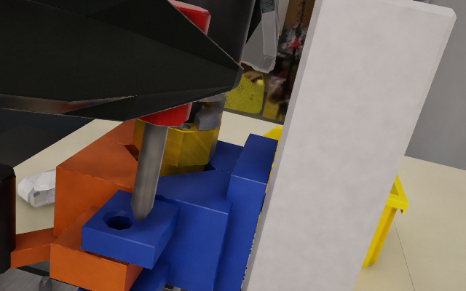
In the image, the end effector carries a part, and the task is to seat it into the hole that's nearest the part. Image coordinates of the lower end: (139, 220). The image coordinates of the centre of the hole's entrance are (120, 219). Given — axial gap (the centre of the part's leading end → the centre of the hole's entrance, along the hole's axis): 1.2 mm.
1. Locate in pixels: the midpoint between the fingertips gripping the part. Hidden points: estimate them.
(207, 64)
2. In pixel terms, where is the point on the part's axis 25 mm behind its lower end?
(153, 143)
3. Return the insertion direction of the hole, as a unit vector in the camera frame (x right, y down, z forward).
[-0.19, 0.91, 0.38]
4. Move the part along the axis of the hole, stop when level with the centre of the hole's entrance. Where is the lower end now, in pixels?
(138, 223)
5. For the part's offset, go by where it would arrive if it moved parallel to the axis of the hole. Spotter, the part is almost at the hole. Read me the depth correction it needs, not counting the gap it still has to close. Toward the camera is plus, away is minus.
-1.3 mm
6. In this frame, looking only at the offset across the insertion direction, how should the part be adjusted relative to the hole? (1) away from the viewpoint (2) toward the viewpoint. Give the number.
1
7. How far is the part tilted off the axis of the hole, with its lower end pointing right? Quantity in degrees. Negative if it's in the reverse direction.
-3
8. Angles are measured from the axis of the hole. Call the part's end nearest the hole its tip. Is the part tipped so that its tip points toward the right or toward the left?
Its tip points toward the left.
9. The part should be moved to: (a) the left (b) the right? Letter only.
a
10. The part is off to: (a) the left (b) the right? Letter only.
b
